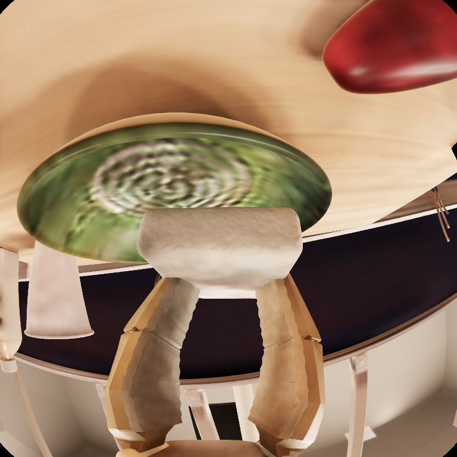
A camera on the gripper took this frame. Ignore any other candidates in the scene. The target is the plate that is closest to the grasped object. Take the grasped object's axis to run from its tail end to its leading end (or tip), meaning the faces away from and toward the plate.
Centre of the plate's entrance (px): x=174, y=237
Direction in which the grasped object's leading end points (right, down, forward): [0.00, -0.89, 0.45]
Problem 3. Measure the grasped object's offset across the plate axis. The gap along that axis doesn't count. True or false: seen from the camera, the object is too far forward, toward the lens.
True
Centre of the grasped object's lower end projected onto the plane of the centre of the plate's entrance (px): x=218, y=226
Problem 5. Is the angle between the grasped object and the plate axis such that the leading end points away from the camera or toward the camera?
Away
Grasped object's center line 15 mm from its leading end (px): x=222, y=275
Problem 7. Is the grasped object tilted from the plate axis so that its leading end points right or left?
Right
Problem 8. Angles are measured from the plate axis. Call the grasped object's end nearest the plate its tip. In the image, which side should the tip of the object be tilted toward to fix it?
Left
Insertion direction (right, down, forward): [-0.15, -0.95, 0.29]
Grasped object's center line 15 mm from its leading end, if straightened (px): x=225, y=275
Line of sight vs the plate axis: 74°
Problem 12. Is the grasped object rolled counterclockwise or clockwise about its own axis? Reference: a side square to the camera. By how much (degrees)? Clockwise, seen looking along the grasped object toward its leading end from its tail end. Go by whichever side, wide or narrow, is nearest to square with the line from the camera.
3° counterclockwise
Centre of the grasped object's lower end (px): x=222, y=251
